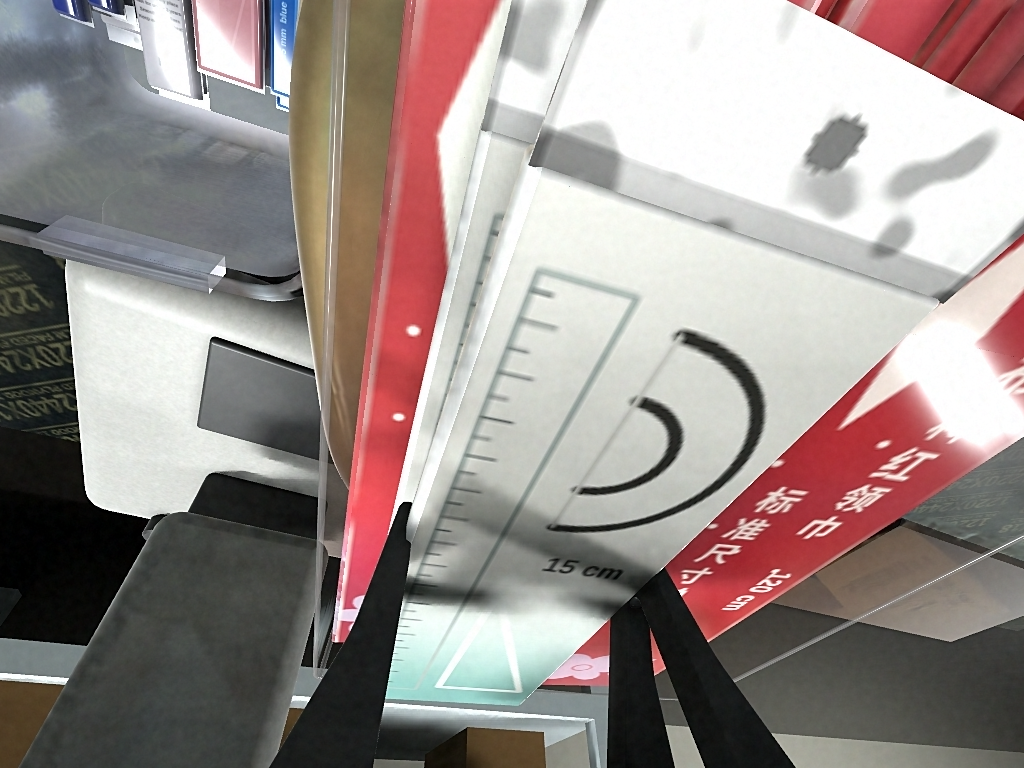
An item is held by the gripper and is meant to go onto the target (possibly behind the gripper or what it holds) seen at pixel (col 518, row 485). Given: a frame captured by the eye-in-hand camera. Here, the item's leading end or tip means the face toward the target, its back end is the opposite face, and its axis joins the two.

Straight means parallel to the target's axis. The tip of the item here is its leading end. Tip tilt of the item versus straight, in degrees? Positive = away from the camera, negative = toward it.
+2°

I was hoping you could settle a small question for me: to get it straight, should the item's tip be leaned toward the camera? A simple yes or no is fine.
Yes

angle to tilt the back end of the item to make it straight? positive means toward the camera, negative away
-2°

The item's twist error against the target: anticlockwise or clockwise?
The twist error is clockwise.

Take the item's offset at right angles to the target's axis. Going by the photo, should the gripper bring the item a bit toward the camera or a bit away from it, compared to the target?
A bit toward the camera, 8 mm.

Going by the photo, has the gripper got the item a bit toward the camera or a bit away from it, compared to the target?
A bit away from the camera, 8 mm.
